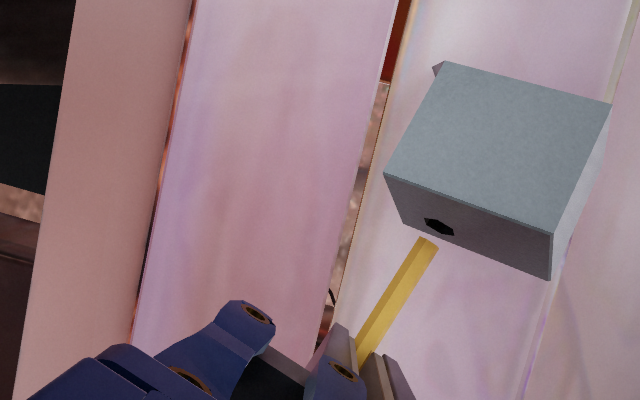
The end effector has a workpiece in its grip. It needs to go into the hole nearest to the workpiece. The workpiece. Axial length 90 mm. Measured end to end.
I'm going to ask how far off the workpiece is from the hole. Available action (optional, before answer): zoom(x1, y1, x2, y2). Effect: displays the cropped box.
zoom(310, 170, 490, 350)
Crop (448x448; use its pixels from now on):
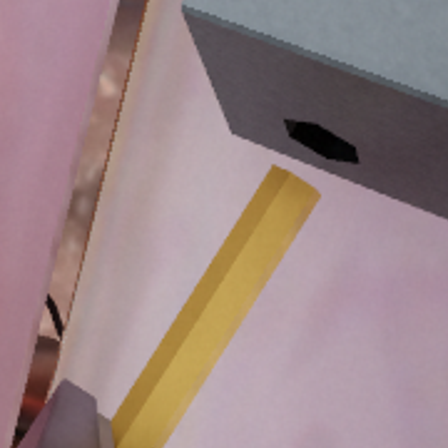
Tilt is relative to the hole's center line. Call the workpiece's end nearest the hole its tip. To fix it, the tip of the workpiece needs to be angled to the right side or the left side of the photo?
It needs to be angled to the left side.
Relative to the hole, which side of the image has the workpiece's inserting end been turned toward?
Right
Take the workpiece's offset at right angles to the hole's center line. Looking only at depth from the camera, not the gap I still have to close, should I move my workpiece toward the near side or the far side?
Toward the far side.
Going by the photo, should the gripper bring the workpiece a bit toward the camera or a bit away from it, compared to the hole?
A bit away from the camera, 2.7 mm.
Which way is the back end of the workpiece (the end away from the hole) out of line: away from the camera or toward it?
Away from the camera
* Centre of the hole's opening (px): (321, 141)
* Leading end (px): (297, 179)
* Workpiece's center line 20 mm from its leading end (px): (199, 334)
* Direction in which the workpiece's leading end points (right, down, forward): [0.54, -0.84, 0.08]
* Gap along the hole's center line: 6.1 mm
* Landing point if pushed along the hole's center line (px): (321, 132)
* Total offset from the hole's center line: 2.7 mm
